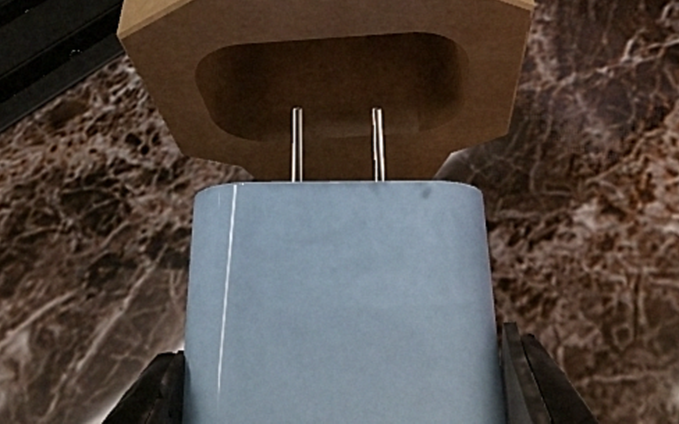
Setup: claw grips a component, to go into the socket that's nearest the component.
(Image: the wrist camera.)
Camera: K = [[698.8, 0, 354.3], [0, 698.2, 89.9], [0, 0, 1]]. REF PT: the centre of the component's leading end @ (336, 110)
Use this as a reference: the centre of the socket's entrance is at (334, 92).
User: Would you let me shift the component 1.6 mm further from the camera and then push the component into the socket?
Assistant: Not yet. That move goes the wrong way. Tilt the component's rear end 11° nearer to the camera, pivoting on its leading end. Roll it 8° anticlockwise, as seen from its rear end. Shift the component 1.6 mm nearer to the camera. Then push it straight in.
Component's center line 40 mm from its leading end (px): (341, 373)
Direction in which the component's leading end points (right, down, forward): [-0.03, -0.91, 0.41]
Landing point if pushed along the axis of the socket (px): (336, 98)
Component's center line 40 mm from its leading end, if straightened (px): (342, 365)
